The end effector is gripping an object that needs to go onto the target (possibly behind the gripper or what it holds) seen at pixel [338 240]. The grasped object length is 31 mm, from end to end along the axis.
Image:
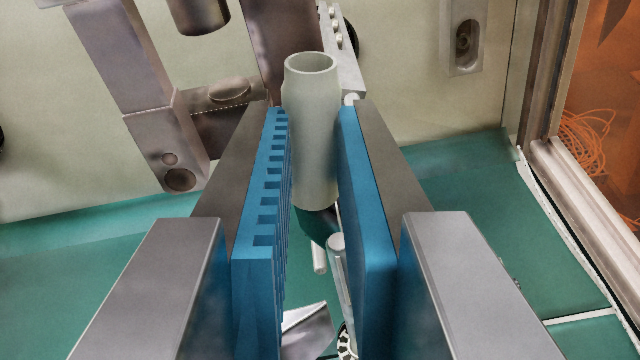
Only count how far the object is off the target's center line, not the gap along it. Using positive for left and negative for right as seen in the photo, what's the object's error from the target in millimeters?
+3.4 mm
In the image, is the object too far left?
Yes
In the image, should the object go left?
No
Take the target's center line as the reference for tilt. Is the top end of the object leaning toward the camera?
No
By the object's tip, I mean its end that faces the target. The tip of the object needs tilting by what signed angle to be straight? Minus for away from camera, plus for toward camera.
-3°
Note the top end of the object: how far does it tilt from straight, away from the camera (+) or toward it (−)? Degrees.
3°
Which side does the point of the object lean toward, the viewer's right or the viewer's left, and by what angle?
The viewer's left, 10°
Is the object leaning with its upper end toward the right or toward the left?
Its upper end is leaning toward the right.
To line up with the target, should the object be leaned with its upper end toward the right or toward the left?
Its upper end should be leaned toward the left.
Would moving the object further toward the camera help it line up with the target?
No
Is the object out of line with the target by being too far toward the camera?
Yes
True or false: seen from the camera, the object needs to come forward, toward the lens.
False
